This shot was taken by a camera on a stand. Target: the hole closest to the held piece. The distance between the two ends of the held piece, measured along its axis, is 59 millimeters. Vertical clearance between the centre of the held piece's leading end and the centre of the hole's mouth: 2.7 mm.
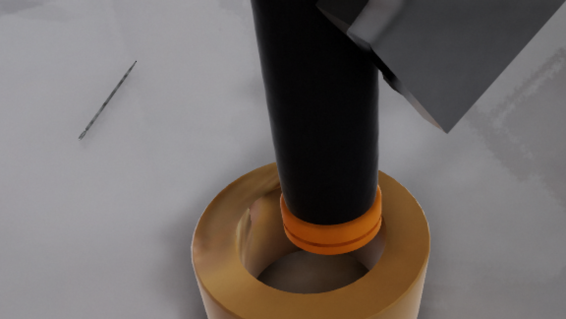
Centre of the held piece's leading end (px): (332, 222)
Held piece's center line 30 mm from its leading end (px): (319, 65)
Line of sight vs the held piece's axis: 48°
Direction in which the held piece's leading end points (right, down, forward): [0.09, 0.67, 0.73]
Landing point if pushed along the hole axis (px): (332, 232)
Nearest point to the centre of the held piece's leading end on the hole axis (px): (311, 223)

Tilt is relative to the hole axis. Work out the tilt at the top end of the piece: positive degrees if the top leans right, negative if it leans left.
-4°

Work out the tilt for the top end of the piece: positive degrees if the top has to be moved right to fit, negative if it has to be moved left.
+4°

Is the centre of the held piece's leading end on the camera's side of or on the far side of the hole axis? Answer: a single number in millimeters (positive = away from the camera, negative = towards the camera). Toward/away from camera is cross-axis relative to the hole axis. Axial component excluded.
0.2

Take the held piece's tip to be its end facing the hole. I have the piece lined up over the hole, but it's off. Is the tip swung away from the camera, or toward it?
Toward the camera.
